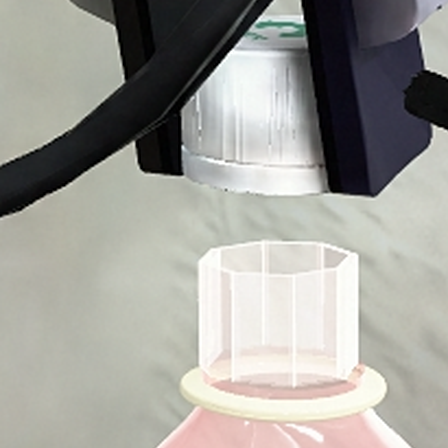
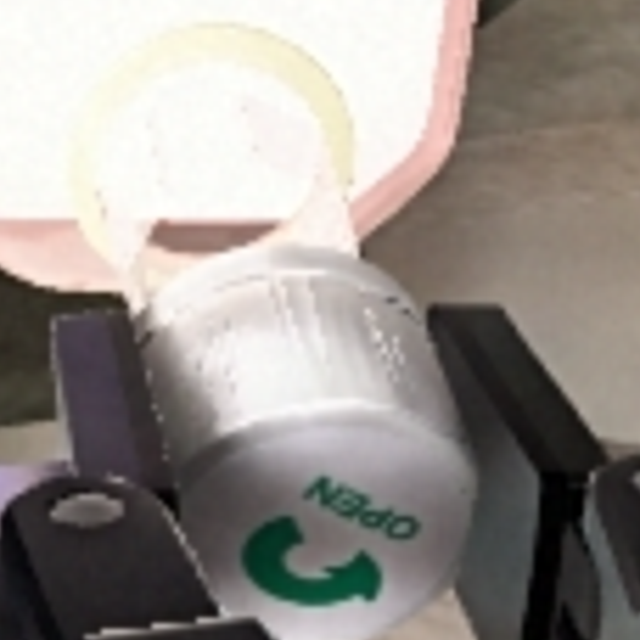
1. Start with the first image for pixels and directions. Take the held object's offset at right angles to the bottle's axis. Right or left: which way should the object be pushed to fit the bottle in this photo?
It should be pushed to the left.
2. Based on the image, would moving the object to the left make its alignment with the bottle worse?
No
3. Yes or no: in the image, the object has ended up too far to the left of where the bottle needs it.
No
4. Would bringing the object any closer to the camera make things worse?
No
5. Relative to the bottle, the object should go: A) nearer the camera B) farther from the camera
A
